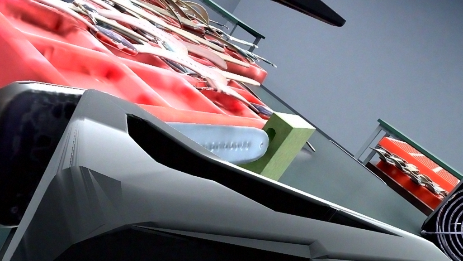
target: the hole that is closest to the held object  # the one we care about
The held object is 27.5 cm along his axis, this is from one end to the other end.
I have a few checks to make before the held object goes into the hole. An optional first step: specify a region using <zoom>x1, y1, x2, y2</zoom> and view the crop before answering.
<zoom>170, 80, 290, 200</zoom>
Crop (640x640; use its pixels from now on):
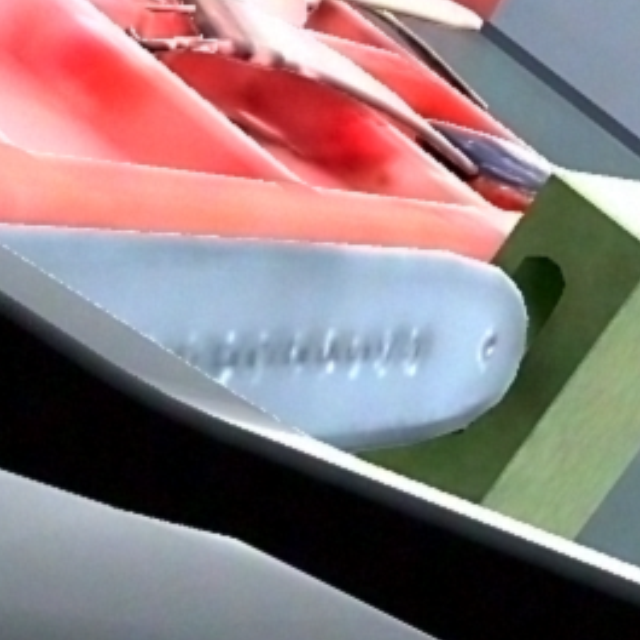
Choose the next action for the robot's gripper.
Shift the held object 3 mm away from the viewer. Then guide it straight in.
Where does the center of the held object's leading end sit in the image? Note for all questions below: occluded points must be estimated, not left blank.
[515, 346]
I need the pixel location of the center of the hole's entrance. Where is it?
[495, 347]
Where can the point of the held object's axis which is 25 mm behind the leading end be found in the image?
[427, 348]
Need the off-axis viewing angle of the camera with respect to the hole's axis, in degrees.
22.4
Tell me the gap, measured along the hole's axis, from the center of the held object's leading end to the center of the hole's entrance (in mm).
2
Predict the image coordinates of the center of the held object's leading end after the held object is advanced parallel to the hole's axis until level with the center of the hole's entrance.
[521, 345]
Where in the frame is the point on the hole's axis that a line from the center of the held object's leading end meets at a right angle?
[488, 347]
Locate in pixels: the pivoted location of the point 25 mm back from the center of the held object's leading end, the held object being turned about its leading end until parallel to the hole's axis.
[426, 351]
